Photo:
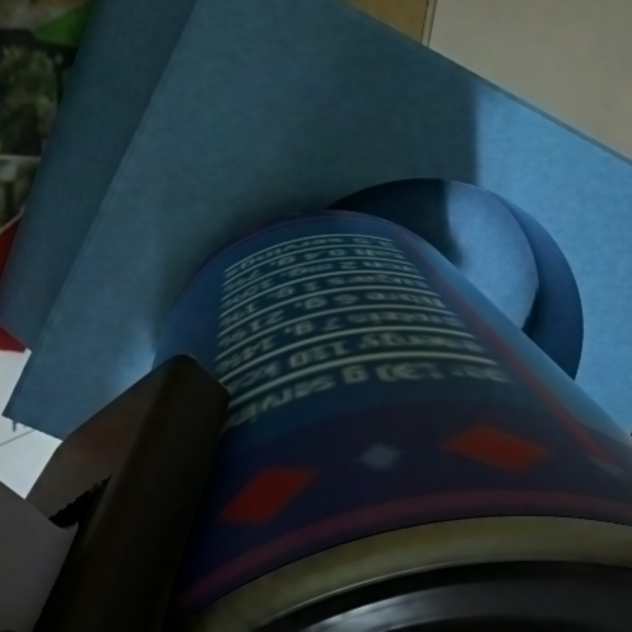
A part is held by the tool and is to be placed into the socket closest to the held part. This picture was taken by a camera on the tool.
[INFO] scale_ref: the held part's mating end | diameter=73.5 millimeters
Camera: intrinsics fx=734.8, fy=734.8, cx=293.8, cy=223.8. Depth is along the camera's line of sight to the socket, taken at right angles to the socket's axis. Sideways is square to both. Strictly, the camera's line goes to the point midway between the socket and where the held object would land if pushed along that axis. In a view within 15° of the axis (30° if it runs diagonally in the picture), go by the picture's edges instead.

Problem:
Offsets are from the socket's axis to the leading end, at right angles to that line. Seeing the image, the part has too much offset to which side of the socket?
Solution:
The left

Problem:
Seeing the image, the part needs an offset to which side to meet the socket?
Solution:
The right
